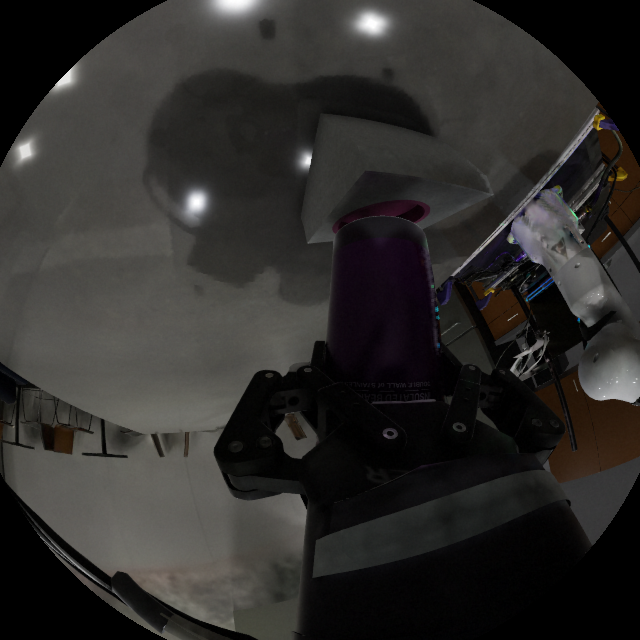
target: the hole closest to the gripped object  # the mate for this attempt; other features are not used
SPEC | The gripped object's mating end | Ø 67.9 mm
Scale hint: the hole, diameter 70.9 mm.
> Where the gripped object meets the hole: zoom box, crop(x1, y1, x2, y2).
crop(230, 180, 520, 470)
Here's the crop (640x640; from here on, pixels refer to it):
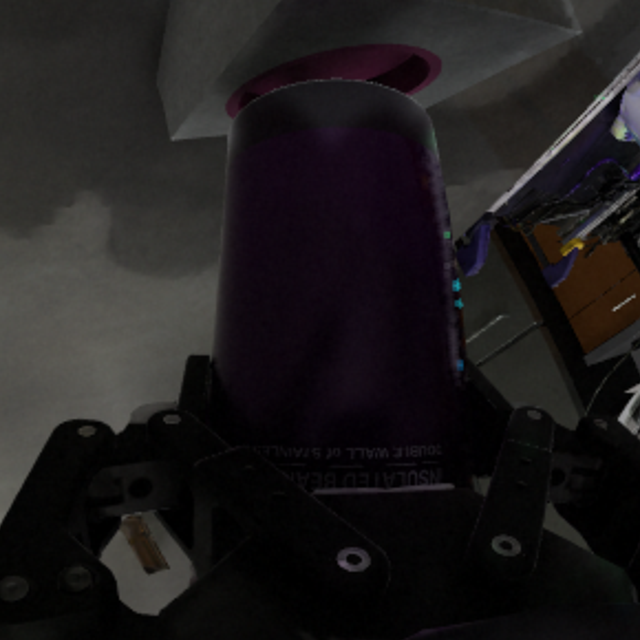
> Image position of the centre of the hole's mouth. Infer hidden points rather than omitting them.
(335,90)
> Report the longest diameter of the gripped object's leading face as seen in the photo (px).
201 px
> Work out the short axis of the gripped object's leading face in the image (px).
100 px
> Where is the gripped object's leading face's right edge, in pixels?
(431,126)
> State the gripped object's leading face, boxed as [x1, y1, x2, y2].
[229, 75, 431, 176]
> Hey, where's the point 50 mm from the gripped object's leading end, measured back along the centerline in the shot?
(337,282)
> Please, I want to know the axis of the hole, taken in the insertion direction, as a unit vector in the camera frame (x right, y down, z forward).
[-0.19, -0.98, -0.04]
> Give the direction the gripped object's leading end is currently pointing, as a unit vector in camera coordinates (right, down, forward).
[0.04, -0.98, 0.19]
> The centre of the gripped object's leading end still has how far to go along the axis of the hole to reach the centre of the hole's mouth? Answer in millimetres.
18.9 mm
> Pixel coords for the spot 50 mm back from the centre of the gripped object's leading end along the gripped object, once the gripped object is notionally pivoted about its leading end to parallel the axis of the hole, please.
(362,284)
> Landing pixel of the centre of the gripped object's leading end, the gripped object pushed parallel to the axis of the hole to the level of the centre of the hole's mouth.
(317,81)
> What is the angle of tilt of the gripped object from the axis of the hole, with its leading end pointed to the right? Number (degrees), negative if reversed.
+8
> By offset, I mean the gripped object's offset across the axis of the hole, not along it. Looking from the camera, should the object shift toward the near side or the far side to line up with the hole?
Far side
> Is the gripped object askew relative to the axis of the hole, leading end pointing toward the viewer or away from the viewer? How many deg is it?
Away, 16°
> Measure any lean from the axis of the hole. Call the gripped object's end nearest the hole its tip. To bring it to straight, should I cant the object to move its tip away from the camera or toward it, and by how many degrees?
Tip toward the camera, 16°
